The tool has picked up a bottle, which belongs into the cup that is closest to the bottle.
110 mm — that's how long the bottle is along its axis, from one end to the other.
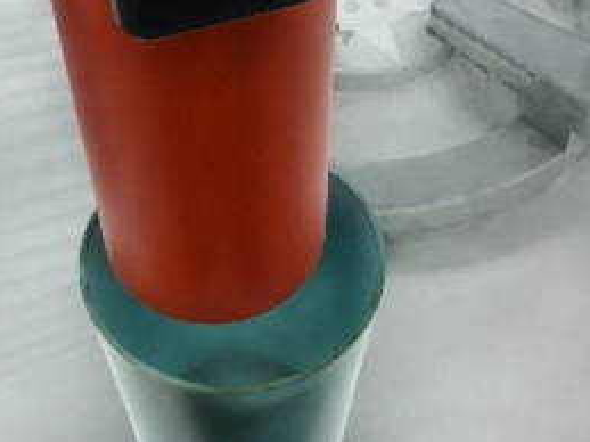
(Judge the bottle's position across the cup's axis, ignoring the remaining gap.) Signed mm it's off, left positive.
2.3 mm
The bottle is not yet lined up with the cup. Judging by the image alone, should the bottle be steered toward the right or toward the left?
Toward the right
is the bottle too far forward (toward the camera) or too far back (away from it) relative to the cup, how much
too far back, 3.9 mm
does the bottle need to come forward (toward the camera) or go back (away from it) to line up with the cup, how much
forward, 3.9 mm
